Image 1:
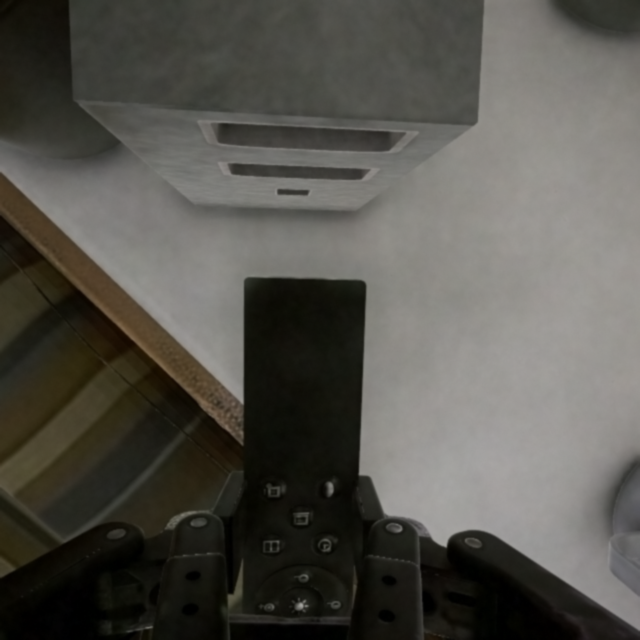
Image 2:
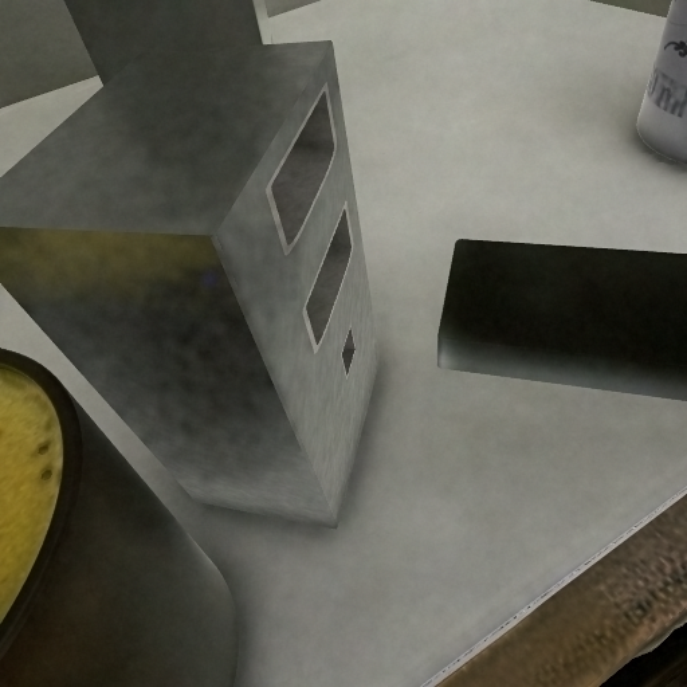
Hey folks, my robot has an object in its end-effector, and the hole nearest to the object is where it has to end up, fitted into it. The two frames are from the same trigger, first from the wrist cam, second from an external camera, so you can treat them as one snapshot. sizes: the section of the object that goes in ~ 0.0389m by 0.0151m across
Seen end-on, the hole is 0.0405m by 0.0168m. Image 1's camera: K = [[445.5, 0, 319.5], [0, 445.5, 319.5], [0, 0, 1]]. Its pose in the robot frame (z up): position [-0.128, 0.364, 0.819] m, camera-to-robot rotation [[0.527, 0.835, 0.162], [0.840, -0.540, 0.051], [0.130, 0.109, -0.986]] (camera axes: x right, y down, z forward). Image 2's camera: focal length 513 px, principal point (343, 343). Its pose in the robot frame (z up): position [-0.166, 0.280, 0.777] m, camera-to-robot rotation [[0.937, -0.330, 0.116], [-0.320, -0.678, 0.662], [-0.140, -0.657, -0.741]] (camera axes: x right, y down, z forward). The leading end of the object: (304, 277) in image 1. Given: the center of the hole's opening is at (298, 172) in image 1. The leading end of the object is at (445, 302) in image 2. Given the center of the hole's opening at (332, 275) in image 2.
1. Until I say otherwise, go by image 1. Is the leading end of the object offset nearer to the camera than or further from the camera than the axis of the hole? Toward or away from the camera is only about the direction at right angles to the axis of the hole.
further
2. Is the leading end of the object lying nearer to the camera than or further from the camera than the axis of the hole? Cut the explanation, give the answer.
further
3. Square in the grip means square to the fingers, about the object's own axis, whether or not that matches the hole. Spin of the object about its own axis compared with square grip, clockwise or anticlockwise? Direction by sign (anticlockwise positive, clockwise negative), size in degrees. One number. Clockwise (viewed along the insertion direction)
-4.5
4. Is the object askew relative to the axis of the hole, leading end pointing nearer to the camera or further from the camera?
nearer
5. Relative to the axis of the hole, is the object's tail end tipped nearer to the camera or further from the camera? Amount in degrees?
2.1° further
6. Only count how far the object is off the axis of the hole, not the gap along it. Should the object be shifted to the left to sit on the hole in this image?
Yes
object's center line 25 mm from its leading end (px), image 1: (302, 351)
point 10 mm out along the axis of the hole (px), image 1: (298, 206)
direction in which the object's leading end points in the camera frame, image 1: [0.03, -0.99, -0.14]
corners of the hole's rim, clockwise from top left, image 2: (344, 207), (352, 251), (318, 350), (305, 307)
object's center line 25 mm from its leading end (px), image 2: (538, 311)
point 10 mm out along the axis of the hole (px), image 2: (366, 278)
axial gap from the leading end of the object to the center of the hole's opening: 31.3 mm
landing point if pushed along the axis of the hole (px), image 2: (340, 294)
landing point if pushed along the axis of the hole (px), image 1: (306, 180)
